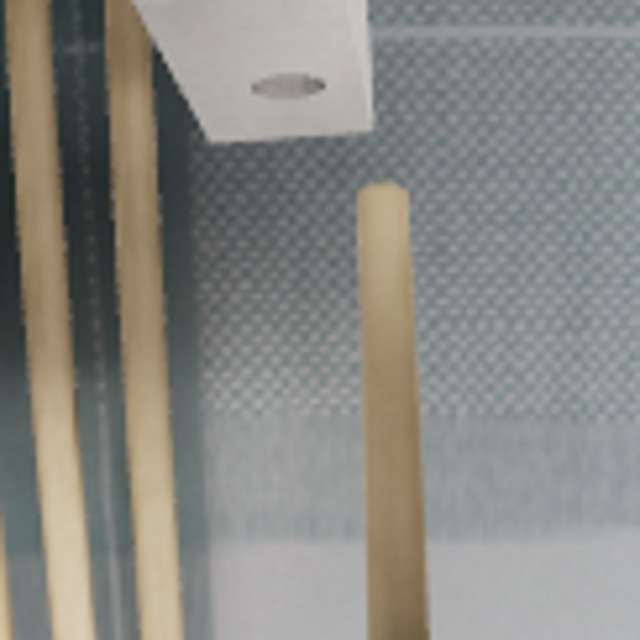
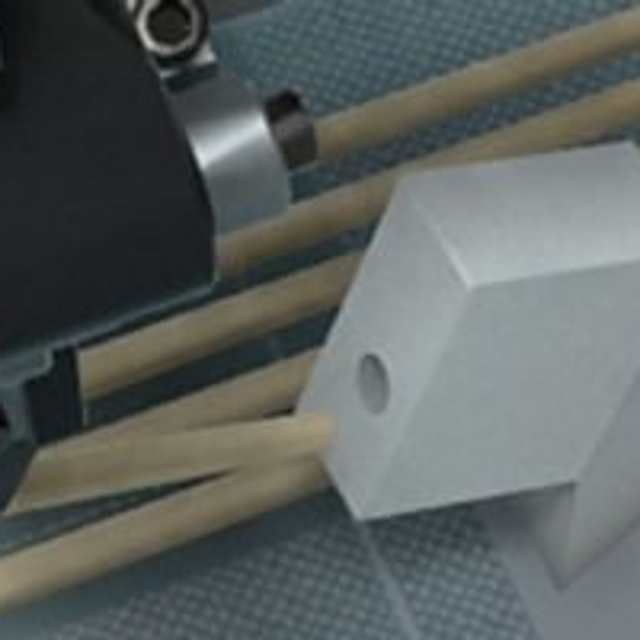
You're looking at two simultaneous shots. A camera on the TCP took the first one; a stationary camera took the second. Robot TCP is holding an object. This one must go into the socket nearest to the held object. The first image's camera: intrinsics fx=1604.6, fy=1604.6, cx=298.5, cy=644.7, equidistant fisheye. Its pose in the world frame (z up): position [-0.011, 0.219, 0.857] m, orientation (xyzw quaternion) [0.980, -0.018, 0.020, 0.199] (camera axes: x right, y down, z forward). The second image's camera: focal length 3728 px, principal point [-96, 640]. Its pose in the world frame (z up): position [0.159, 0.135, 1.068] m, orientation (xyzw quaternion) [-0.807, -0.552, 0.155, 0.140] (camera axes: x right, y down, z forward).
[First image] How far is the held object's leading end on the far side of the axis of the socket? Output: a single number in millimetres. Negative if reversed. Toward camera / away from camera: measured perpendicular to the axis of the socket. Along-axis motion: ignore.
-4

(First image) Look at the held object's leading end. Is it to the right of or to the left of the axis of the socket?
Right

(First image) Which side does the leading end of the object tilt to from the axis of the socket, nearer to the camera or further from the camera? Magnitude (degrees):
1 deg nearer
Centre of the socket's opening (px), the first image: [288, 86]
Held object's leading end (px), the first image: [382, 186]
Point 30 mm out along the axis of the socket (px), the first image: [303, 427]
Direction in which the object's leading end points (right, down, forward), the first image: [-0.03, -1.00, -0.04]
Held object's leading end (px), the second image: [329, 429]
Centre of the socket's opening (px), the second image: [372, 383]
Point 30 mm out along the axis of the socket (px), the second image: [122, 426]
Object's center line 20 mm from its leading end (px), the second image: [155, 461]
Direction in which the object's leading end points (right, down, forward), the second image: [0.91, -0.18, 0.37]
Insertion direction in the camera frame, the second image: [0.90, -0.17, 0.40]
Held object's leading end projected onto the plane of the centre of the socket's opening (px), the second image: [417, 414]
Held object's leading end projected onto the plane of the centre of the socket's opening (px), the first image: [375, 65]
